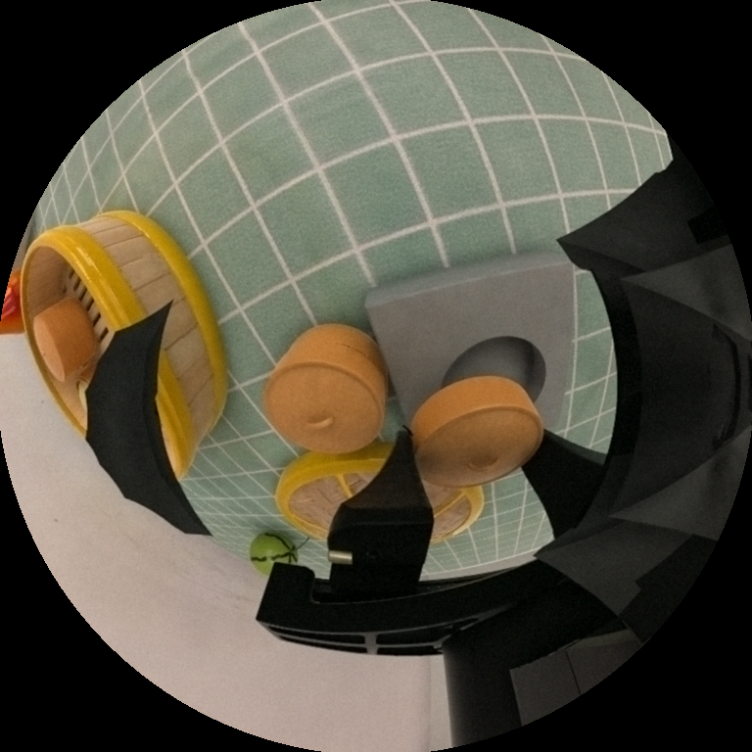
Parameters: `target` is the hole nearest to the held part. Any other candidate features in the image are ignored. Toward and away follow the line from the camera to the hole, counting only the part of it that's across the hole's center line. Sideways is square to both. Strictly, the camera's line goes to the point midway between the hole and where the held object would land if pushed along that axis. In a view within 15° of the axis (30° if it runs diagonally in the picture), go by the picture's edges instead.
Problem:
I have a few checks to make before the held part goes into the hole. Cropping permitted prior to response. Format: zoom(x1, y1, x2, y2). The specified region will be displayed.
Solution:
zoom(300, 220, 640, 560)
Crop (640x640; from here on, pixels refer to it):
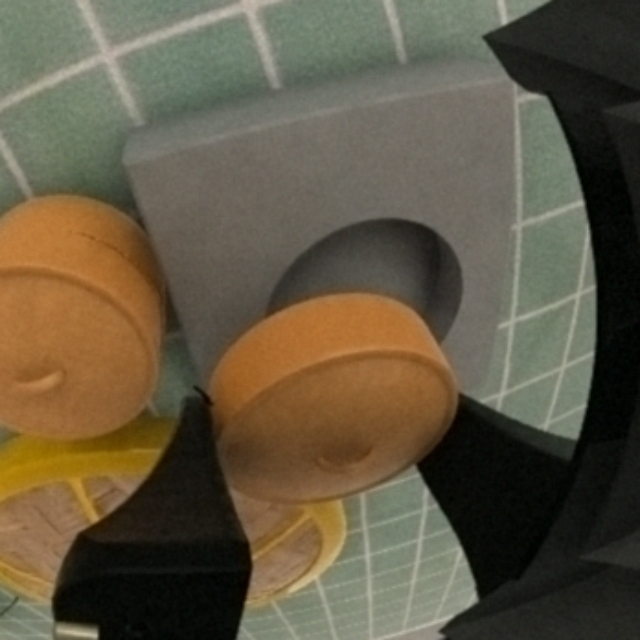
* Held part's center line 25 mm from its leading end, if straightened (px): x=348, y=465
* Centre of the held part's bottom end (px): x=324, y=387
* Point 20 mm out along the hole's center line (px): x=392, y=364
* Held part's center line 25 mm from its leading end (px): x=348, y=468
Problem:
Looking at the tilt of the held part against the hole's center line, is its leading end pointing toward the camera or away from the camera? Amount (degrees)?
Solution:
Toward, 2.9°
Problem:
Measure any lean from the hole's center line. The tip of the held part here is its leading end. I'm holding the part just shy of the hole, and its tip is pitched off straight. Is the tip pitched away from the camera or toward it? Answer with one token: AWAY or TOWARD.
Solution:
TOWARD
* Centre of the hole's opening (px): x=368, y=317
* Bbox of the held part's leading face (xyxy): [208, 292, 431, 454]
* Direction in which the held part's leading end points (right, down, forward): [0.02, -0.61, 0.80]
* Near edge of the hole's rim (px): x=334, y=231
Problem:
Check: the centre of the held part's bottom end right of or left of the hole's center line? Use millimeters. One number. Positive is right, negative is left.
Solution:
-18.7
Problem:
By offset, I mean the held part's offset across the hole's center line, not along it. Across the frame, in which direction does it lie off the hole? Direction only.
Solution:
left
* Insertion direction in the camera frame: [0.04, -0.57, 0.82]
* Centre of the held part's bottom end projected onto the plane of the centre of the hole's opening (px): x=309, y=340
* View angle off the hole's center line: 43.4°
